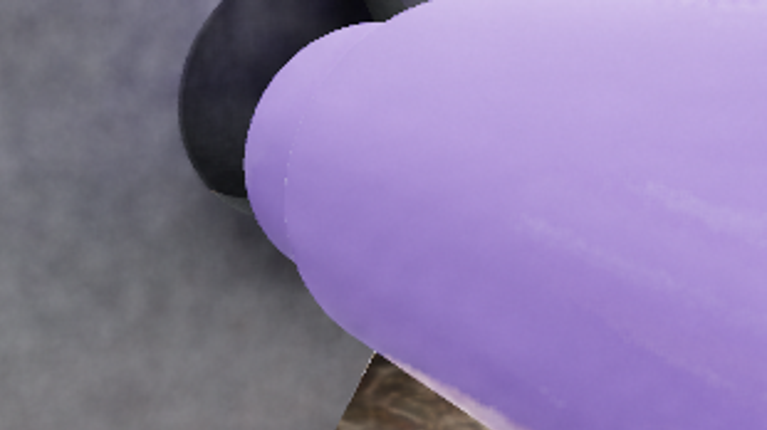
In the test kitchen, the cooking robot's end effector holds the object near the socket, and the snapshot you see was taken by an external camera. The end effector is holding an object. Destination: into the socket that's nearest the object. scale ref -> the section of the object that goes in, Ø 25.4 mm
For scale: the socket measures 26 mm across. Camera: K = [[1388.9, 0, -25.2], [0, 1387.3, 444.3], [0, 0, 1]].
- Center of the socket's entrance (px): (302, 95)
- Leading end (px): (362, 152)
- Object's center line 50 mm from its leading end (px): (658, 246)
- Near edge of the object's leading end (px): (253, 104)
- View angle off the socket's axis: 24°
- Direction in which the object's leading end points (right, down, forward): [-0.13, -0.32, 0.94]
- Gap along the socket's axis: 4.0 mm
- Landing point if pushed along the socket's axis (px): (346, 145)
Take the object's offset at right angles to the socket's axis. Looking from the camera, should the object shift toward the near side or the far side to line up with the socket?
Near side
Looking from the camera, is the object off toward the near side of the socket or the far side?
Far side
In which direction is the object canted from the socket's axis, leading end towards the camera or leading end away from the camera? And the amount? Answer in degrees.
Away, 3°
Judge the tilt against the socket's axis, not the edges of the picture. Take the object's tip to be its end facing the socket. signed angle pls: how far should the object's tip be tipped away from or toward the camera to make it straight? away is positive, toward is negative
-3°
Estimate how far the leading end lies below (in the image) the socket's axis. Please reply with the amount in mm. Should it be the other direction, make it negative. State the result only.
2.7
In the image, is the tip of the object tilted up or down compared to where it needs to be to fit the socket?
down
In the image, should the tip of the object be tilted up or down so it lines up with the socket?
up
